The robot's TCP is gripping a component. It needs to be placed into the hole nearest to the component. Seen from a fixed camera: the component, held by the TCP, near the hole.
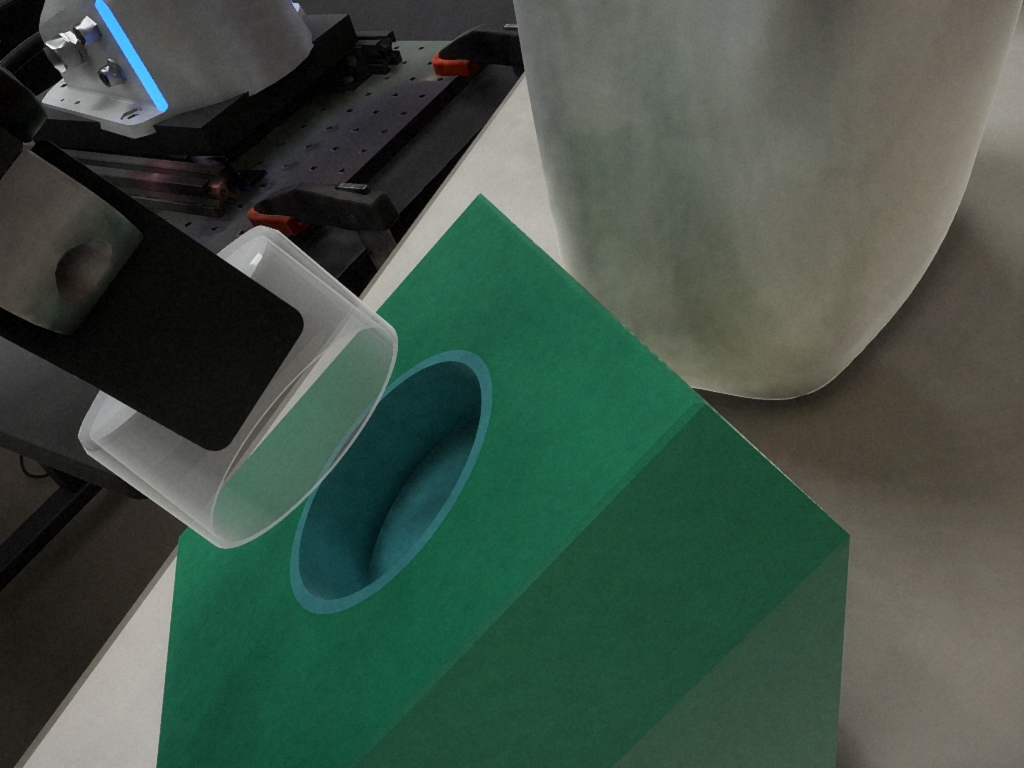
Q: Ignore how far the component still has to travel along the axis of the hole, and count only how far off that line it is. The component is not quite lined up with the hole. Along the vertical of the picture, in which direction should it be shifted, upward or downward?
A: Upward

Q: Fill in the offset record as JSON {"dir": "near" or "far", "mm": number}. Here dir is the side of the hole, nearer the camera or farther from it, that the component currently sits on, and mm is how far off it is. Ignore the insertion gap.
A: {"dir": "far", "mm": 1}

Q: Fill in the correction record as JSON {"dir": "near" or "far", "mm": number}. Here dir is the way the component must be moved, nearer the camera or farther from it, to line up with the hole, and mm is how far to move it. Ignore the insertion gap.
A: {"dir": "near", "mm": 1}

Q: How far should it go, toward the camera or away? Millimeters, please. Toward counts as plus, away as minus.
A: +1 mm

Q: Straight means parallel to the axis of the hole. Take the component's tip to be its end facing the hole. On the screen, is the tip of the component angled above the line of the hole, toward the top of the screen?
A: No

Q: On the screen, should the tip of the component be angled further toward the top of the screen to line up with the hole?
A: Yes

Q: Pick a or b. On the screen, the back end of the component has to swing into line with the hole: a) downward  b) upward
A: a
